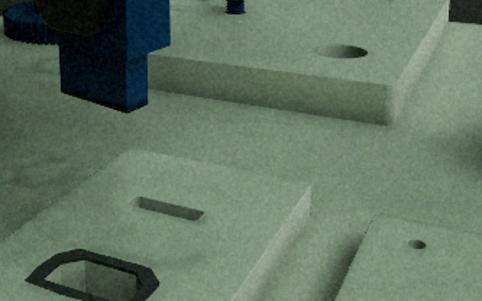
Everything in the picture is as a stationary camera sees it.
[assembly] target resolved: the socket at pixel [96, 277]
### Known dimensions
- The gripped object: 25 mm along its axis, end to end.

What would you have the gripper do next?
Shift the gripped object 3.8 mm left and 9.8 mm closer to the camera. Then guide it straight in.
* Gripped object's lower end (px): (109, 95)
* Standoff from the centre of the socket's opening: 31.7 mm
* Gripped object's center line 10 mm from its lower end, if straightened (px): (107, 44)
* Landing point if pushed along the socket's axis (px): (114, 247)
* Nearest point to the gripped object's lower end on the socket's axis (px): (89, 115)
